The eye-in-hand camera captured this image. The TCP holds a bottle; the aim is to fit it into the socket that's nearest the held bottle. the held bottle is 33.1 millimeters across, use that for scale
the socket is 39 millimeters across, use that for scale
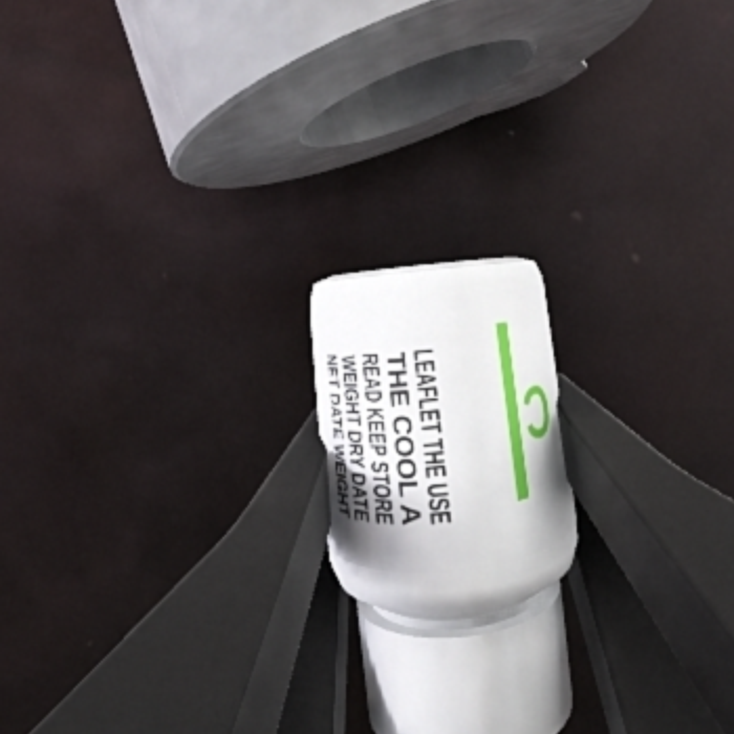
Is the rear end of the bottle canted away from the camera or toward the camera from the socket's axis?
toward
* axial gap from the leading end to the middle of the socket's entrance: 25 mm
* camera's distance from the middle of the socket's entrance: 11.1 cm
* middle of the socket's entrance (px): (418, 98)
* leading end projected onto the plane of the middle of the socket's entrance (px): (364, 112)

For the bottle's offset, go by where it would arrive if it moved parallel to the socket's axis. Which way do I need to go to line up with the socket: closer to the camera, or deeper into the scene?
Deeper into the scene.

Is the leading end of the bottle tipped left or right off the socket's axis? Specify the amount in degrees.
right, 15 degrees

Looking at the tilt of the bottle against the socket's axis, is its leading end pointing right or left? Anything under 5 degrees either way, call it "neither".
right
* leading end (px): (423, 267)
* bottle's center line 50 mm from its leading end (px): (465, 655)
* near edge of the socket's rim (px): (412, 65)
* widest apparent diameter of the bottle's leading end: 224 px
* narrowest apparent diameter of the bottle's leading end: 6 px
